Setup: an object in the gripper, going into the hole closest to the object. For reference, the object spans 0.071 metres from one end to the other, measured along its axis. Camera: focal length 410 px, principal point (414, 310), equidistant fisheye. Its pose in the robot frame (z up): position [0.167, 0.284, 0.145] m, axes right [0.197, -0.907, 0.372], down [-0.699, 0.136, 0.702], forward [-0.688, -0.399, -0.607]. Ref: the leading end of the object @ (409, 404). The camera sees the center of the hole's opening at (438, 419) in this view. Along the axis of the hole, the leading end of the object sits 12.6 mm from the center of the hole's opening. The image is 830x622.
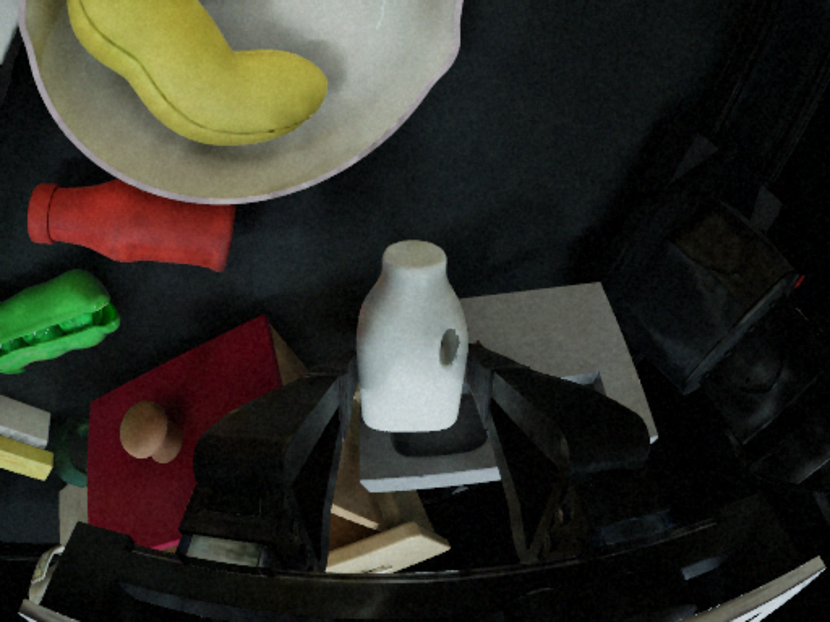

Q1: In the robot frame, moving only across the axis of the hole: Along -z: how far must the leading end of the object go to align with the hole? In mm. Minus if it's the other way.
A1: -5.9

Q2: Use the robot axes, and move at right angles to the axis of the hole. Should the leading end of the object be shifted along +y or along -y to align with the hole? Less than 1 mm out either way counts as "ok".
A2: -y

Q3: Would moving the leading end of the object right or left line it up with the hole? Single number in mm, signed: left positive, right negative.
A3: -10.4

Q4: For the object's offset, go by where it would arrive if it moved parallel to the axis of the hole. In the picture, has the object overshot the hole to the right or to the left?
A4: It has overshot to the left.

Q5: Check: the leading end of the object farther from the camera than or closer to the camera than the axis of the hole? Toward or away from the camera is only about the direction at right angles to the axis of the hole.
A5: farther

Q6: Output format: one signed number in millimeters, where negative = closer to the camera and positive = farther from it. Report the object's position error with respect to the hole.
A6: 4.2

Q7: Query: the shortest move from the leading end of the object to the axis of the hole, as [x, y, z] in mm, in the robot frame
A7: [3.2, -9.0, 5.9]

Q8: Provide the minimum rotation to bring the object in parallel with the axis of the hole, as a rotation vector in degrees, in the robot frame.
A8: [4, -11, 14]

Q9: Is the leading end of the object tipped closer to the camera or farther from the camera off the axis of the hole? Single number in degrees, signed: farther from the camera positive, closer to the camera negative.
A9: -14

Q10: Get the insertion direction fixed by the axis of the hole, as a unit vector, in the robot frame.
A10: [-0.94, -0.34, 0.00]

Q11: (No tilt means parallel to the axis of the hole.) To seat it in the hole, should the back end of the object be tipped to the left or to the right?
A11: left

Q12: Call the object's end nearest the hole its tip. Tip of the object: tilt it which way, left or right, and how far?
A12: 12° to the right
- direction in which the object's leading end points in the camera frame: [-0.03, 0.81, 0.59]
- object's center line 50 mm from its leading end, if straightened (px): (388, 338)
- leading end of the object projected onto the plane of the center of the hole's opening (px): (413, 416)
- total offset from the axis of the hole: 11.3 mm
